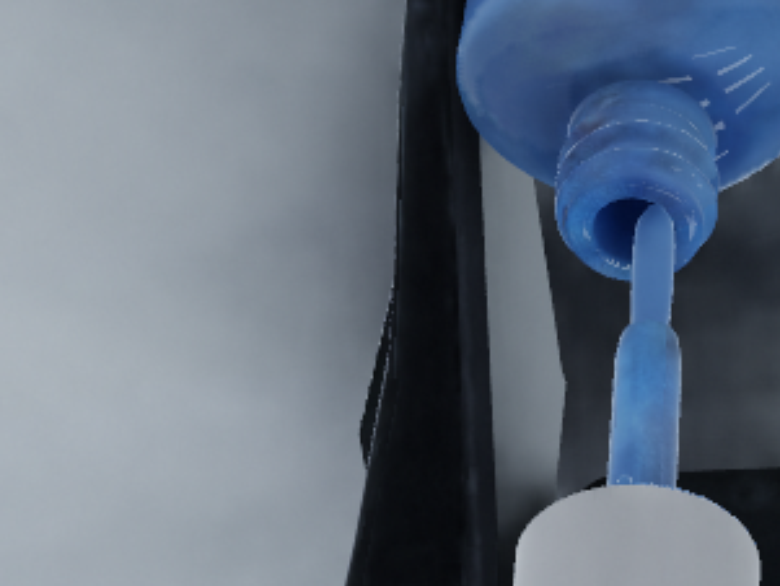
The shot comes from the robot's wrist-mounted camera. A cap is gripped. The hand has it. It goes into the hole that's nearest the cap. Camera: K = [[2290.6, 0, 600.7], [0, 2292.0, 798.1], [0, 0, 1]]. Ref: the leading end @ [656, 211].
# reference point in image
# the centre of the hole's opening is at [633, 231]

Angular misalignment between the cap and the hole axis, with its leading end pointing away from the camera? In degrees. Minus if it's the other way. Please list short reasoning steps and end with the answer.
If it were straight, the cap would be seen about 42° from end-on
It's seen about 43° from end-on
Its tail end leans 43 - 42 = 1° away from the camera, so its leading end points toward the camera
Answer: -1
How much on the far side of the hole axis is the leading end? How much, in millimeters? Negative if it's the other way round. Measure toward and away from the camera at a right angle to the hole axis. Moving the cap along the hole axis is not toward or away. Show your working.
Leading end at [656, 211], hole at [633, 231]
Gap along the axis ≈ 0.2 mm
Pushed straight in, it lands at [656, 209]
Its miss has a component of 24.1 px toward the camera
Scale that way ≈ 9.98 px/mm
Offset = 24.1 / 9.98 = 2.4 mm
Answer: -2.4
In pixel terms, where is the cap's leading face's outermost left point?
[637, 209]
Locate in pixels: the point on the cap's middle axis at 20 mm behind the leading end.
[645, 406]
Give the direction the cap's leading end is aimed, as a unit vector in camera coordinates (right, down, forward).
[0.05, -0.84, 0.54]
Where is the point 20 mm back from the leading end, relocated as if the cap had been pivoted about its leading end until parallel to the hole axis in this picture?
[643, 403]
